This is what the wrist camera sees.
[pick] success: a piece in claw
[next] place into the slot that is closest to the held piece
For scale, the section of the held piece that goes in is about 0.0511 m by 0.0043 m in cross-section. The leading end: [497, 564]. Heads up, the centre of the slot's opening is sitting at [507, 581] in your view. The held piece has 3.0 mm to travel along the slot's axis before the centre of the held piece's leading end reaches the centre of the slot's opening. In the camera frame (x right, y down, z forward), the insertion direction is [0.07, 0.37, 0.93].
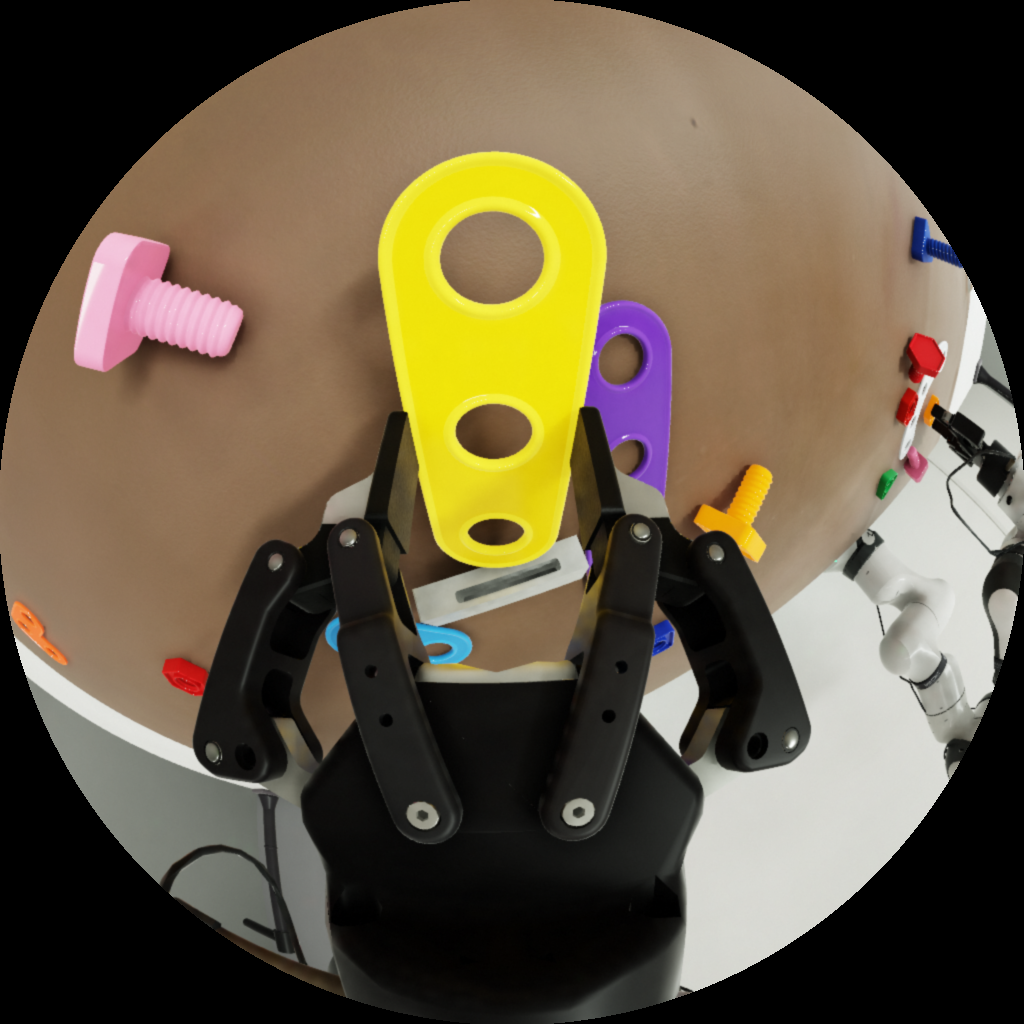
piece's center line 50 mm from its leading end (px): [495, 495]
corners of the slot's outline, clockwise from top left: [454, 592], [557, 557], [562, 568], [457, 604]
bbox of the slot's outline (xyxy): [454, 557, 562, 604]
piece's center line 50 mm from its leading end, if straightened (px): [481, 531]
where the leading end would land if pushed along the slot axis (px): [497, 566]

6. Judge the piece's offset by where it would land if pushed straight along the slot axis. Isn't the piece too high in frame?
Yes

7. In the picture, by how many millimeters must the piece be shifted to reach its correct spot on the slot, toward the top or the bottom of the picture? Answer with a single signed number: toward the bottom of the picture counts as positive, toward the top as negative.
+7.3 mm

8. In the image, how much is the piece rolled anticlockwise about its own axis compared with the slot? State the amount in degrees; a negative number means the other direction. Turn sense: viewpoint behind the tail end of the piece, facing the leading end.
-16

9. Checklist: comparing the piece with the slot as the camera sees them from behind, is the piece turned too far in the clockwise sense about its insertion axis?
Yes

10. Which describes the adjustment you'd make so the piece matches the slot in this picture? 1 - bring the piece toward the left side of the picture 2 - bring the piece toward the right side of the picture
2

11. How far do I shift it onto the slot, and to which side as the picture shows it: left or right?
5.0 mm to the right

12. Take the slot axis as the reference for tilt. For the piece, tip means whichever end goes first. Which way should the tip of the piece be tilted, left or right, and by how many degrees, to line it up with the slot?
Right, 5 degrees

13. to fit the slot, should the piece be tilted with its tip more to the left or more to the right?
right

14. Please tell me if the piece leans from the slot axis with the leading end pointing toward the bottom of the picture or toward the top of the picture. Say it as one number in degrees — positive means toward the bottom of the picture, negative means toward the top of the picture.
17

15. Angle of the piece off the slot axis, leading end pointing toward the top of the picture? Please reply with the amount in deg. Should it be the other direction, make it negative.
-17

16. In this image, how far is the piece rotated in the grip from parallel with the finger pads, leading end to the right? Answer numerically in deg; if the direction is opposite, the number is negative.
0
